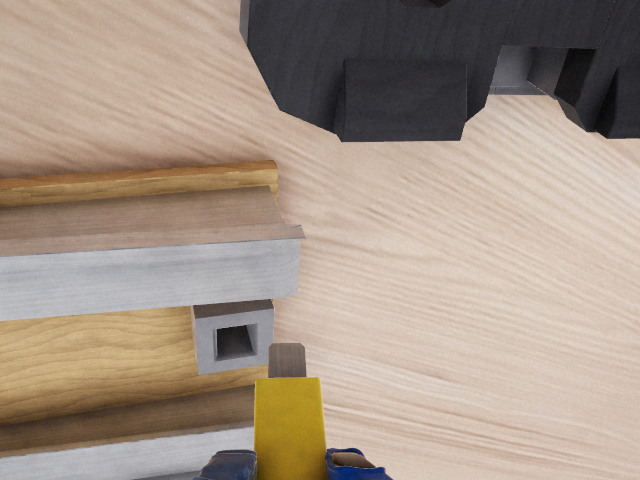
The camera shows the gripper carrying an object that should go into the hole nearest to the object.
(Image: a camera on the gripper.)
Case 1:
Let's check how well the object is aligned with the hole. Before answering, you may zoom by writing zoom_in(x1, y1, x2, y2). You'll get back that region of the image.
zoom_in(140, 210, 410, 480)
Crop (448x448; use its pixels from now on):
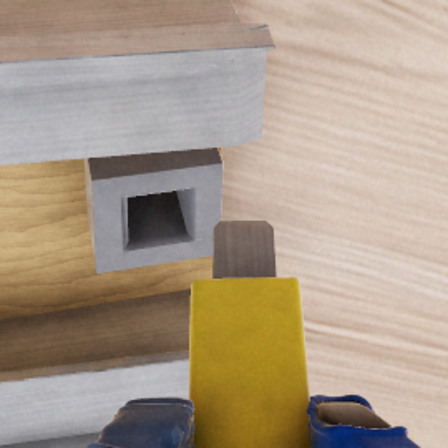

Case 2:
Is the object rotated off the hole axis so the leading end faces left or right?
right

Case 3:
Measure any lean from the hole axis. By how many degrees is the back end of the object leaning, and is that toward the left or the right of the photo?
11.9°, toward the left.

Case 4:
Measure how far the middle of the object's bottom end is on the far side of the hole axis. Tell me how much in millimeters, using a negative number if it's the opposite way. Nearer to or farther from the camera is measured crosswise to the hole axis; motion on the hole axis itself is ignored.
-6

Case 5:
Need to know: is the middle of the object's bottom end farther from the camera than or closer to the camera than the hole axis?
closer
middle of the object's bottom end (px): [242, 236]
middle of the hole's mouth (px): [159, 220]
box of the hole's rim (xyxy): [123, 189, 193, 249]
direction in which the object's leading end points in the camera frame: [-0.07, -0.59, 0.80]
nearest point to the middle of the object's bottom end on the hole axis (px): [173, 280]
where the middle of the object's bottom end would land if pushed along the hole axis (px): [223, 178]
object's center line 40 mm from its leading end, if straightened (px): [295, 400]
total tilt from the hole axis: 12.0 deg
